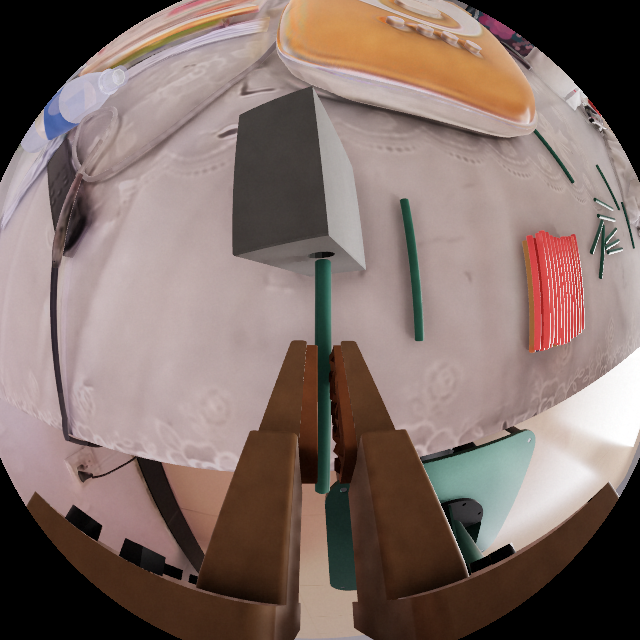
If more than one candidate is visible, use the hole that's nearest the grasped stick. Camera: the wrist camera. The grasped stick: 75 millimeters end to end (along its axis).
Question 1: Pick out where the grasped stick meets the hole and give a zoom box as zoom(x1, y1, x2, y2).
zoom(270, 240, 390, 360)
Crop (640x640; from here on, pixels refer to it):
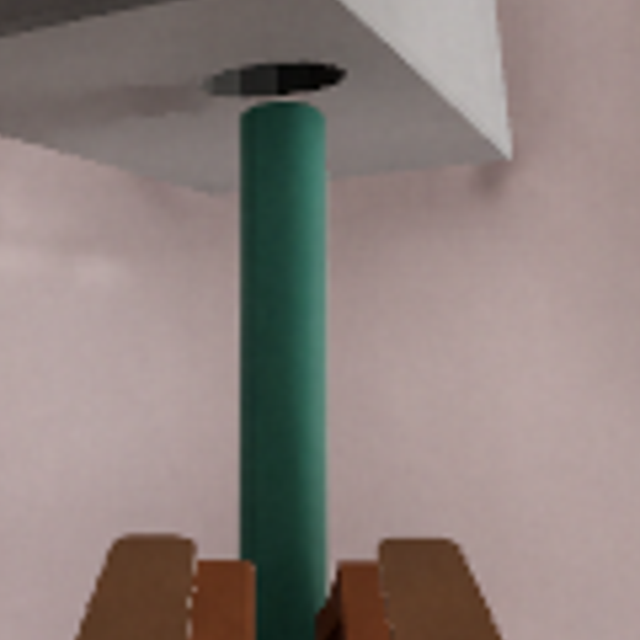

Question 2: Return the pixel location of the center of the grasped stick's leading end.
(282, 112)

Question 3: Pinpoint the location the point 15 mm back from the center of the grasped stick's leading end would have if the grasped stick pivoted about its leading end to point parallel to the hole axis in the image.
(304, 371)

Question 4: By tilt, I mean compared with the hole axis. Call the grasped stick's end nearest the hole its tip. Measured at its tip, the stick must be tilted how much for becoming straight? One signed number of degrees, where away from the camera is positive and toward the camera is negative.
-7°

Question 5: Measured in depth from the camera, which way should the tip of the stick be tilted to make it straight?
Toward the camera

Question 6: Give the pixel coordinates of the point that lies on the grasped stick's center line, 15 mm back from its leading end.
(282, 370)

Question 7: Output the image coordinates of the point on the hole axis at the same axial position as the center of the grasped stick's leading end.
(275, 113)

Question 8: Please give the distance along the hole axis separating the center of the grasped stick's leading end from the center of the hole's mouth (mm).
1.9

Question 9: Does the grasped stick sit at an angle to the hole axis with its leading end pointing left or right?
right

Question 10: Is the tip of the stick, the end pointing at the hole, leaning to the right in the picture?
Yes

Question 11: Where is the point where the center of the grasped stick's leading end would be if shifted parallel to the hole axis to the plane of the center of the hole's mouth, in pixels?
(279, 80)

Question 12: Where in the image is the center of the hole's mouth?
(272, 80)

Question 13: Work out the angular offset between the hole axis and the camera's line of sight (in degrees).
77
